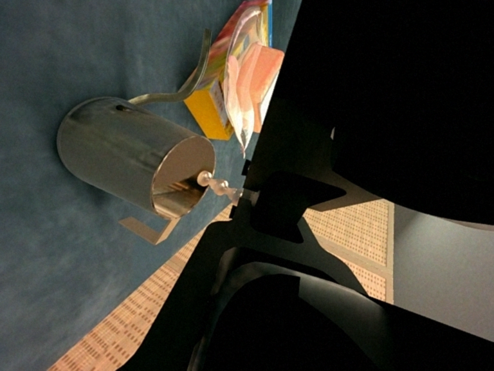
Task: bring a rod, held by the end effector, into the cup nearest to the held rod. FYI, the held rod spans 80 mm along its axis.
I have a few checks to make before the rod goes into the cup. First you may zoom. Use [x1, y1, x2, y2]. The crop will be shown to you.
[100, 100, 270, 270]
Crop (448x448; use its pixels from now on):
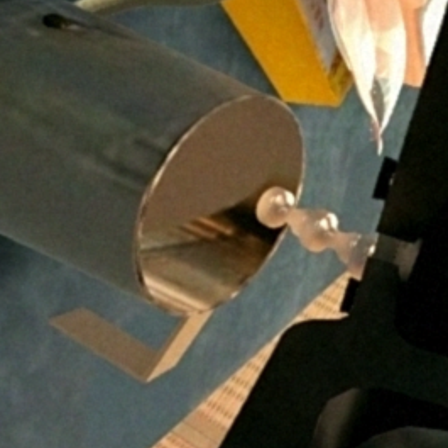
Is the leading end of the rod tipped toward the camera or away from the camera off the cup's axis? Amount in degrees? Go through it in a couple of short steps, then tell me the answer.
Leading end at (270, 204)
30 mm back along its center line: (353, 248)
If it were straight, that would be at (360, 245)
The difference has a component of 4.4 px toward the camera
At about 1.13 px/mm, that's 4.4 / 1.13 = 3.9 mm
Its back end leans asin(3.9 / 30) = 7° that way, so its leading end points away from the camera
Final answer: away, 7 degrees
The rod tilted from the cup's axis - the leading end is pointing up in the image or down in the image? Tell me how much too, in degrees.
up, 3 degrees
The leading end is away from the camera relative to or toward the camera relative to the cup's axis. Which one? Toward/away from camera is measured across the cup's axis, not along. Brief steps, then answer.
Leading end at (270, 204), cup at (238, 209)
Gap along the axis ≈ 5.8 mm
Pushed straight in, it lands at (254, 196)
Its miss has a component of 8.4 px away from the camera
Scale that way ≈ 1.95 px/mm
Offset = 8.4 / 1.95 = 4.3 mm
Final answer: away
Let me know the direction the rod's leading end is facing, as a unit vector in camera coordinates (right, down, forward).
[-0.83, -0.41, 0.39]
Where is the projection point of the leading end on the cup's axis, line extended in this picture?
(254, 217)
